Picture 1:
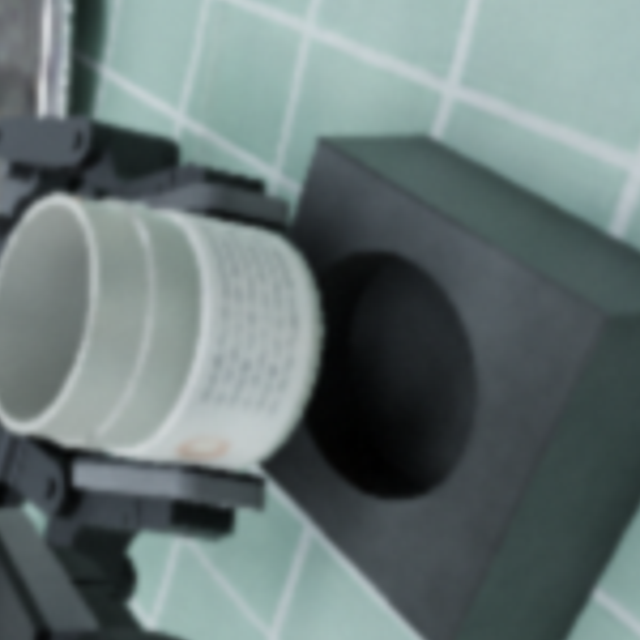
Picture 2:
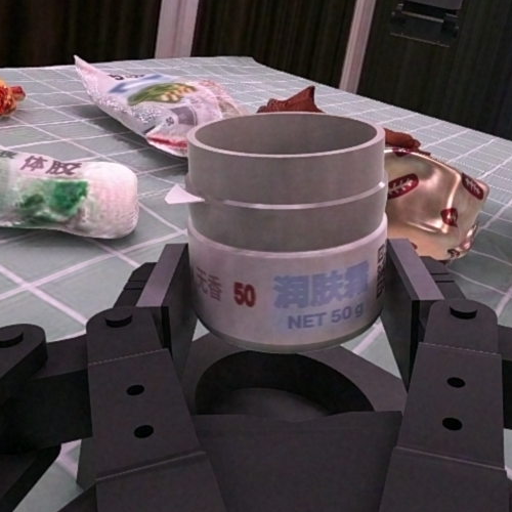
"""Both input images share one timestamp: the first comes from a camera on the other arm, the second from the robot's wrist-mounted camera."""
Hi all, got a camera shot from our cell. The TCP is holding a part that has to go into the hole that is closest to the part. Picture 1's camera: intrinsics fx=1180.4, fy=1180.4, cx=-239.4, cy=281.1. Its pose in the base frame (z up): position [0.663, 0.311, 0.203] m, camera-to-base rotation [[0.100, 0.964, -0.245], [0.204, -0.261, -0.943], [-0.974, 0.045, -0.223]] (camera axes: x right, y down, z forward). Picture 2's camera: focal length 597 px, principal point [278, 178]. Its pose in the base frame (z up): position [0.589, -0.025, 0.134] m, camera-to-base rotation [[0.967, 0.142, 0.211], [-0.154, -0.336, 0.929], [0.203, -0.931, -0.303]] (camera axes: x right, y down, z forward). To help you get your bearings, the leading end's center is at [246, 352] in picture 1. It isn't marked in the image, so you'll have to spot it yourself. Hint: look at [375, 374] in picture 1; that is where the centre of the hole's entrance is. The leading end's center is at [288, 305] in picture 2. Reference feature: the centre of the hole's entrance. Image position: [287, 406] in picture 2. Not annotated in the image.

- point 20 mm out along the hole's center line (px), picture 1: [289, 380]
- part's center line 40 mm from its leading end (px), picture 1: [63, 318]
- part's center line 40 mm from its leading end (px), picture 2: [285, 155]
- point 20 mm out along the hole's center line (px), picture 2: [303, 343]
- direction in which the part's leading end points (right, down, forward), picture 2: [0.02, 0.95, 0.30]
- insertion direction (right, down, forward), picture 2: [-0.20, 0.93, 0.30]
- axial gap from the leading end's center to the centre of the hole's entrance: 29.6 mm
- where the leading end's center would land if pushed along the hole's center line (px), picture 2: [265, 400]
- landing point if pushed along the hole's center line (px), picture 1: [374, 343]
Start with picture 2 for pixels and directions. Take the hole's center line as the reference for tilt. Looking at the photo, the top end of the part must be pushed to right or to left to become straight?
right
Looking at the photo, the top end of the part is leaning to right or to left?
left
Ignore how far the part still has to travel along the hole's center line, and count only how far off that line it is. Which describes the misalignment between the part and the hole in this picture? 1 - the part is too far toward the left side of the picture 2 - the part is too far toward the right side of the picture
1
